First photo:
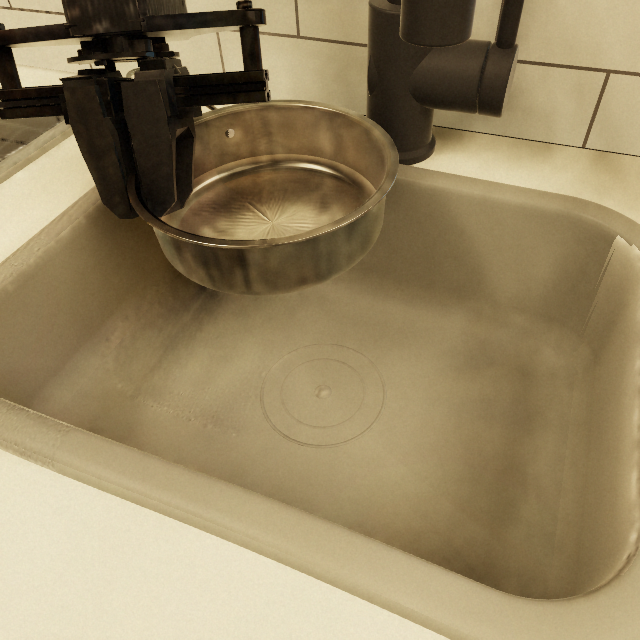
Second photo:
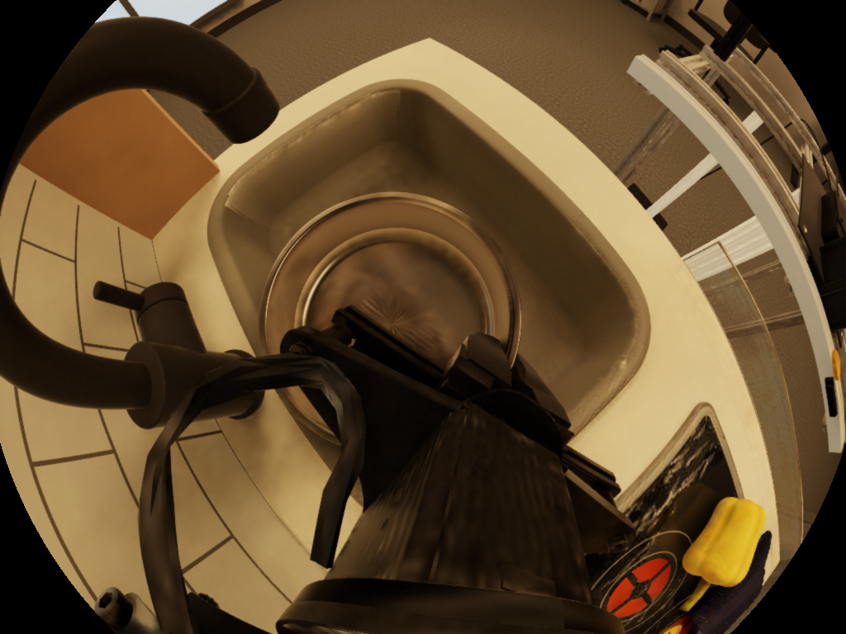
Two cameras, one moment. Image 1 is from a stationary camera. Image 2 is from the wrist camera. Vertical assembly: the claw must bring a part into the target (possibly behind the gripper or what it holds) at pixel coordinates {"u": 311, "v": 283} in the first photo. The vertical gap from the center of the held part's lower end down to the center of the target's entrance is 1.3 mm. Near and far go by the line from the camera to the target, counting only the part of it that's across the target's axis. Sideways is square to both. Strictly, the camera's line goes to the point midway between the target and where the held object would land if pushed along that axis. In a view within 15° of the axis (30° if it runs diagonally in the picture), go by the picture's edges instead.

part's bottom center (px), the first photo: (272, 224)
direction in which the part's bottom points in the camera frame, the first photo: [0.06, 0.68, 0.73]
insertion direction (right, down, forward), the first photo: [0.04, 0.68, 0.73]
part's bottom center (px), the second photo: (392, 325)
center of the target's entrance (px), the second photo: (401, 246)
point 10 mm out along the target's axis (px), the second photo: (398, 238)
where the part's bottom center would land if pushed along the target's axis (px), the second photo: (392, 325)
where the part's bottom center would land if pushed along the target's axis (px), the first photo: (273, 227)

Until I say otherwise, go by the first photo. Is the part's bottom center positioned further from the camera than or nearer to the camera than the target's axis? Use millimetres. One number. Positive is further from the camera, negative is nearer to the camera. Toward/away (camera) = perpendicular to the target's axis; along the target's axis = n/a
35.6

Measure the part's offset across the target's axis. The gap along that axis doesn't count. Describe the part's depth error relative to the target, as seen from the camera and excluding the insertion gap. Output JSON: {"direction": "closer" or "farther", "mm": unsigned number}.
{"direction": "farther", "mm": 35.6}

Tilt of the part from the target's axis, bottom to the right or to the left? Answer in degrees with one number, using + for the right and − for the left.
1

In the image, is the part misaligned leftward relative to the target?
Yes

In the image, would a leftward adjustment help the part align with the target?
No
